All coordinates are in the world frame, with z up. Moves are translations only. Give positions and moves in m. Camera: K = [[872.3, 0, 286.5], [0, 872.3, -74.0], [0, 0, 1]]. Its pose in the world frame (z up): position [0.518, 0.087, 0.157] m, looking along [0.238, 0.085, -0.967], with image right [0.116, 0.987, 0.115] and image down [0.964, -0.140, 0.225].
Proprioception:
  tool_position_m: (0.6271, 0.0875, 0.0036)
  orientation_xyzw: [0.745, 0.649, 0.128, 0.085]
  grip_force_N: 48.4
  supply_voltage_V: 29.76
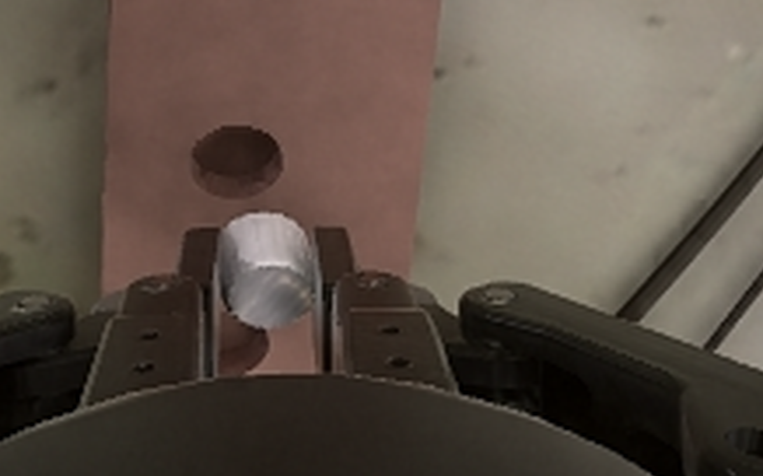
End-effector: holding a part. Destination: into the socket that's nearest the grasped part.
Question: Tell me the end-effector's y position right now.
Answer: 0.0875 m
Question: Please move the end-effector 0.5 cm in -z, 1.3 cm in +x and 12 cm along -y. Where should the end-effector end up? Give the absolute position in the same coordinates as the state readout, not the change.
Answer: (0.6401, -0.0325, -0.0014)
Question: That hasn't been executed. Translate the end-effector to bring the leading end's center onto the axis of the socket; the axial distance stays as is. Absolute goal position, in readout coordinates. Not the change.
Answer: (0.6167, 0.0847, 0.0036)
